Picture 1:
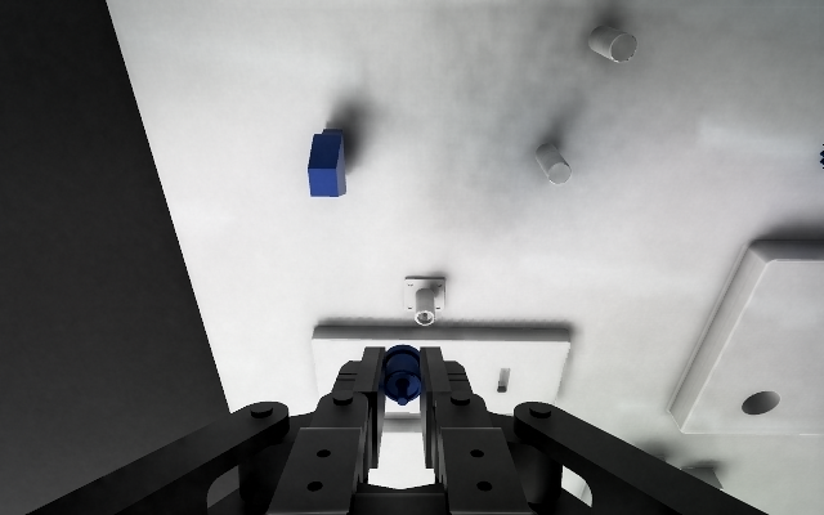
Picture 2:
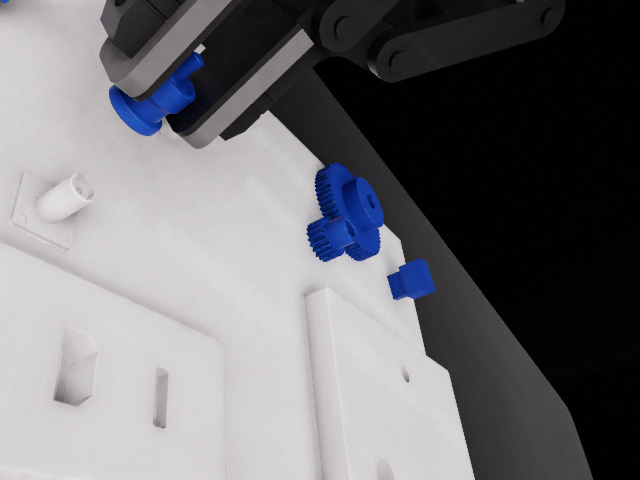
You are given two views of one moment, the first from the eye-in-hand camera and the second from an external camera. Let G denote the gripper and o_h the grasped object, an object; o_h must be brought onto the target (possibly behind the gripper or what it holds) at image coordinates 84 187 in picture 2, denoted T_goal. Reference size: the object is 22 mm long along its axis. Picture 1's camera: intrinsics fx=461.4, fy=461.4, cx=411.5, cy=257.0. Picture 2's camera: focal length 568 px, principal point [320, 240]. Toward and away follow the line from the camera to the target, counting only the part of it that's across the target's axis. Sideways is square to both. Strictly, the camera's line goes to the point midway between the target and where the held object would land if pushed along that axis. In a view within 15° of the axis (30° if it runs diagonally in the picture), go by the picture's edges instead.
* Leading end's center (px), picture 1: [402, 360]
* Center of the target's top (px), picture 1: [425, 318]
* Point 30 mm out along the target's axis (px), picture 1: [427, 373]
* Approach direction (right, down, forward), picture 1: [0.00, -0.54, 0.84]
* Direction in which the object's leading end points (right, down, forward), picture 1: [-0.02, -0.39, 0.92]
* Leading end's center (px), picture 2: [131, 112]
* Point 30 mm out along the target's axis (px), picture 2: [167, 135]
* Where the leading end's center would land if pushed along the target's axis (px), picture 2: [57, 161]
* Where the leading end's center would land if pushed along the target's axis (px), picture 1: [404, 312]
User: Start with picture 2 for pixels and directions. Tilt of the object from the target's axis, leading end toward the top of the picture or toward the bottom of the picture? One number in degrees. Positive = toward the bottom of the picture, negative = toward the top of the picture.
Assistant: 4.5
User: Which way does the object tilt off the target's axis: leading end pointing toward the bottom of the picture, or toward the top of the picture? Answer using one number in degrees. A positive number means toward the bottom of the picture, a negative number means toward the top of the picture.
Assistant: 4.5
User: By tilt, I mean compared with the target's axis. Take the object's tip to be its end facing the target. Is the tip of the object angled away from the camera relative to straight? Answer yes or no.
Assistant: no
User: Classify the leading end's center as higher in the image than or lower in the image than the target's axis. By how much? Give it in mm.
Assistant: 9.0 mm higher
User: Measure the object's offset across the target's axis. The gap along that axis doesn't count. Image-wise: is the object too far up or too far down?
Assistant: Too far up
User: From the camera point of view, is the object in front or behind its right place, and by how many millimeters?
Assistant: In front, 2.0 mm
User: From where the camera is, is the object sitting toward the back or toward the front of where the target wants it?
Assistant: front
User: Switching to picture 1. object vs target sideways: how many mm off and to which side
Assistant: 8.6 mm, left
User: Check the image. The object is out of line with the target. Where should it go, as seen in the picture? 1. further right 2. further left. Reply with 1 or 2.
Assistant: 1
